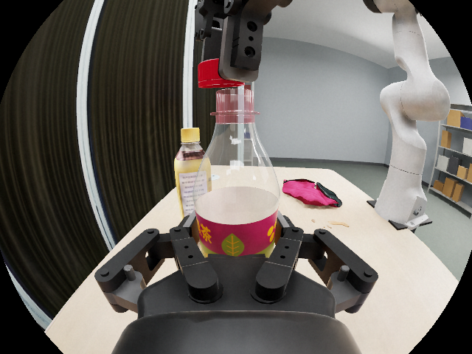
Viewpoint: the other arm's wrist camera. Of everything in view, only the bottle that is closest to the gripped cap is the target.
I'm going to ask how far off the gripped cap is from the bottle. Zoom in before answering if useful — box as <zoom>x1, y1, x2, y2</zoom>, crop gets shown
<zoom>150, 50, 260, 160</zoom>
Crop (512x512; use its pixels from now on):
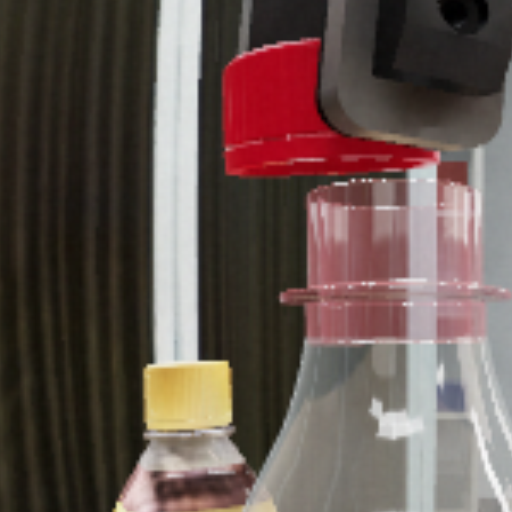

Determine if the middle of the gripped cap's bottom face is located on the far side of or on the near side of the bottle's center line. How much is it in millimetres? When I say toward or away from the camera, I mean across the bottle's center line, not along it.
Unclear from this view: somewhere between 8.0 mm to the near side and 3.0 mm to the far side. A closer look or another angle would help.

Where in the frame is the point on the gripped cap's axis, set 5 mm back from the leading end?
[331, 132]

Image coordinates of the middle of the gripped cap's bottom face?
[332, 167]

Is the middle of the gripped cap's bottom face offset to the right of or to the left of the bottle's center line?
Left

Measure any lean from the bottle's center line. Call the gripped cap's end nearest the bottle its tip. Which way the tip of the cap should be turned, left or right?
It should be turned to the left.

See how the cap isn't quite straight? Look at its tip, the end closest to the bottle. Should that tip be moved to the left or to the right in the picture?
Left

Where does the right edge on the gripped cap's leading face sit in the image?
[439, 164]

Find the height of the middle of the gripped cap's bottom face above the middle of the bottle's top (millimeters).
3.2 mm

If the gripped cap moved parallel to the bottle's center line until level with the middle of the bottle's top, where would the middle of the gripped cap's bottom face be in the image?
[332, 188]

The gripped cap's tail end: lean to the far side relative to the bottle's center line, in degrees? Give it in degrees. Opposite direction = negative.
-7.9

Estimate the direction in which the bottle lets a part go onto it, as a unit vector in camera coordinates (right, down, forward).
[0.00, 0.95, 0.32]

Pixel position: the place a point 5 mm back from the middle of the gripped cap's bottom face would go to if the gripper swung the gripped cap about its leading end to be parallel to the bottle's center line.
[333, 133]

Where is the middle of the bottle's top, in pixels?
[394, 193]

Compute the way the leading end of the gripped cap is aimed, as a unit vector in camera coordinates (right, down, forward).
[0.02, 0.90, 0.44]
